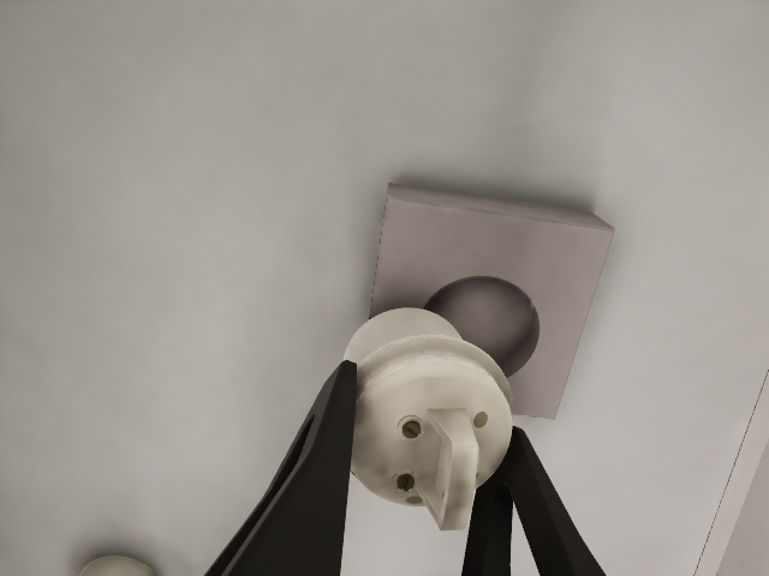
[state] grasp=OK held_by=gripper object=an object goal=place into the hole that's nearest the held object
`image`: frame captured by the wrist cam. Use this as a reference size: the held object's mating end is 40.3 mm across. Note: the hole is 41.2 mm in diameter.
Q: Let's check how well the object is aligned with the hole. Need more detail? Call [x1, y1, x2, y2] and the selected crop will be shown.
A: [250, 110, 660, 520]
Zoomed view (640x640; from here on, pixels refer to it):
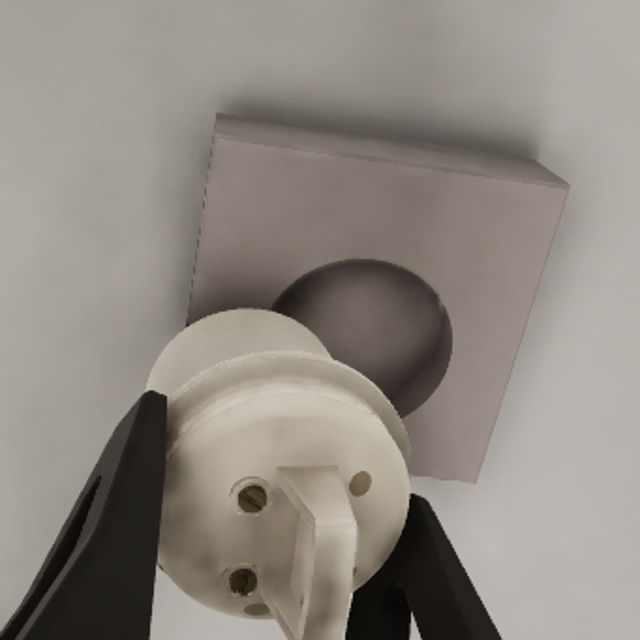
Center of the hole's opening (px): (355, 348)
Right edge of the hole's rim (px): (452, 334)
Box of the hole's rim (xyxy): [259, 259, 452, 430]
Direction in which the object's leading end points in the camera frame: [-0.13, -0.34, 0.93]
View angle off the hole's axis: 28°
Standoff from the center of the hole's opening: 10 mm
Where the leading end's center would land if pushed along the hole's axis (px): (240, 374)
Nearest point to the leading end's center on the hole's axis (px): (361, 370)
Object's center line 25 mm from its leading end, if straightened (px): (242, 468)

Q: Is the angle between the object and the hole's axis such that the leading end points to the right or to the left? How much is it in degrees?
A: 9° left

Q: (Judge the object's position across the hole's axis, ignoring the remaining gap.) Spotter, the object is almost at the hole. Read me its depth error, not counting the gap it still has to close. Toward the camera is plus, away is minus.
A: -2 mm

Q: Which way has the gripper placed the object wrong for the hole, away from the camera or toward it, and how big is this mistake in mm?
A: Away from the camera, 2 mm.

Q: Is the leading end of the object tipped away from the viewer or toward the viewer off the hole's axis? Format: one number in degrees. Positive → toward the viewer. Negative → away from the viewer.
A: -1
